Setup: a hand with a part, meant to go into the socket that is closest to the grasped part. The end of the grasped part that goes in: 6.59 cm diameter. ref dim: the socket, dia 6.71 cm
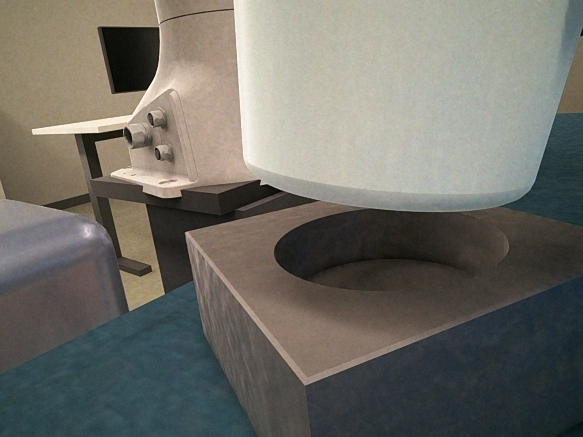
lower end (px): (379, 177)
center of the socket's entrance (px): (384, 239)
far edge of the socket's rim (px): (382, 207)
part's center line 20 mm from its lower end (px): (389, 88)
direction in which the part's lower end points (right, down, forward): [-0.05, 0.95, 0.30]
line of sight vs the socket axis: 69.3 degrees
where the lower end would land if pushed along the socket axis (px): (384, 274)

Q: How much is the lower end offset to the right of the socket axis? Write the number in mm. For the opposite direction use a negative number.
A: -0.5

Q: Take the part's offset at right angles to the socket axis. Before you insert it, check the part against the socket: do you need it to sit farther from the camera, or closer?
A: Farther

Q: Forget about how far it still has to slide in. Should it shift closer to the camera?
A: No
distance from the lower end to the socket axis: 24.6 mm
